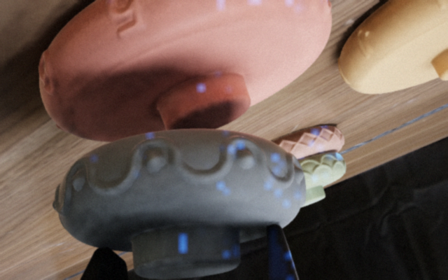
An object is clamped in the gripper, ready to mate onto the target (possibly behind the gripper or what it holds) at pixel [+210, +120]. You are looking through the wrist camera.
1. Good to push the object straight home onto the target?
Not yet. Swing the object's tail end 14 degrees to the right and 8 degrees further from the camera, pivoting on its leading end. Shift the object 11.9 mm to the right and 10.8 mm further from the camera. Then slide it straight on.

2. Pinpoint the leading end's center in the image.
(181,168)

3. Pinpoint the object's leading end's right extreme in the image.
(288,156)

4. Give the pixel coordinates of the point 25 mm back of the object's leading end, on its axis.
(187,265)

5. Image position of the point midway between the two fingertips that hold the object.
(191,244)

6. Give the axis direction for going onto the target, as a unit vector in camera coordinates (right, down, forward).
[-0.33, -0.91, 0.24]

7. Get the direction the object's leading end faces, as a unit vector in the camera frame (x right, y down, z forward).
[-0.09, -0.92, 0.38]

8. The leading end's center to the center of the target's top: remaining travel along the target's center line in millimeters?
13.0 mm

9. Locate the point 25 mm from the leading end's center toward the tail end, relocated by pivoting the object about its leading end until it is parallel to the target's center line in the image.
(212,261)

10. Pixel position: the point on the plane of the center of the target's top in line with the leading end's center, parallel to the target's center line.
(166,123)

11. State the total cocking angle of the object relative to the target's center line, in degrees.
16 degrees
